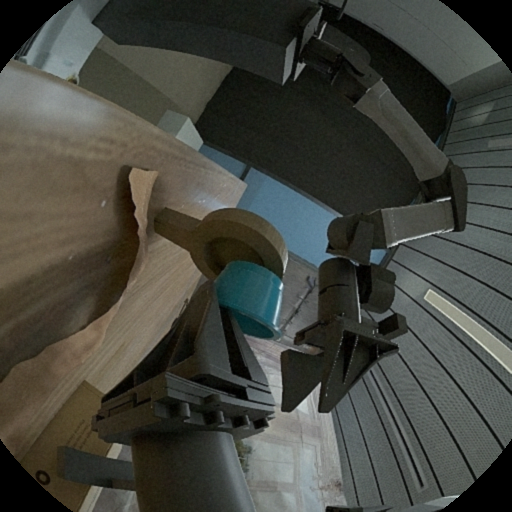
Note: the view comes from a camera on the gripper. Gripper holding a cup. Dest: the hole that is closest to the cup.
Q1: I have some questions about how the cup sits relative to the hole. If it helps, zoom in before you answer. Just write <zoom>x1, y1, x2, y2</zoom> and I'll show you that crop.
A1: <zoom>170, 170, 360, 360</zoom>
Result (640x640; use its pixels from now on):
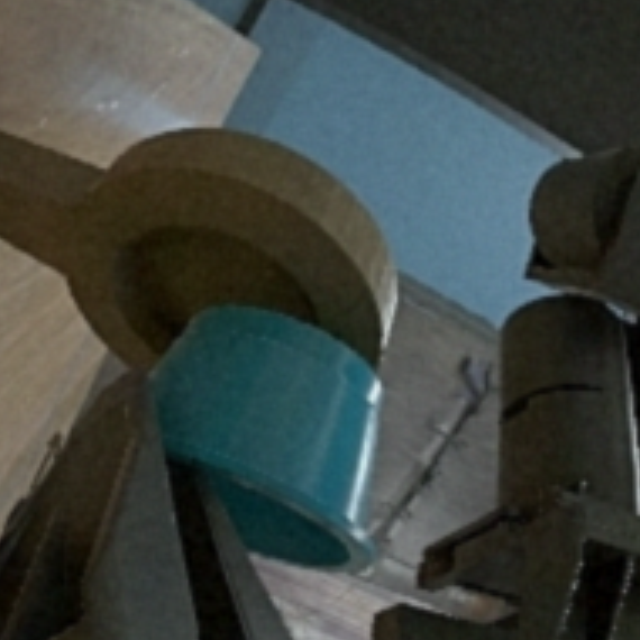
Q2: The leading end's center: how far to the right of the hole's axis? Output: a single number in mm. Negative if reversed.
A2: 23.1
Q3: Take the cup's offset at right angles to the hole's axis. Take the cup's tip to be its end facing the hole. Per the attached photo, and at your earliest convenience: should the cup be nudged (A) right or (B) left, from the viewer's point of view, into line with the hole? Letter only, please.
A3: B
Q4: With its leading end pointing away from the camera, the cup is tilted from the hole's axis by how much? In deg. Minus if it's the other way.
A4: -13
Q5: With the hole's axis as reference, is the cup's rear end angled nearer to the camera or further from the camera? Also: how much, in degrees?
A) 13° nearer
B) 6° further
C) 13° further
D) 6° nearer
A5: C
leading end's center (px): (283, 367)
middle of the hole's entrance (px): (212, 314)
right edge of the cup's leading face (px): (376, 409)
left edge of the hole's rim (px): (112, 267)
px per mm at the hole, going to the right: 3.7
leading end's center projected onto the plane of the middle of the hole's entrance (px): (292, 345)
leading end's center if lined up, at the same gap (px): (201, 335)
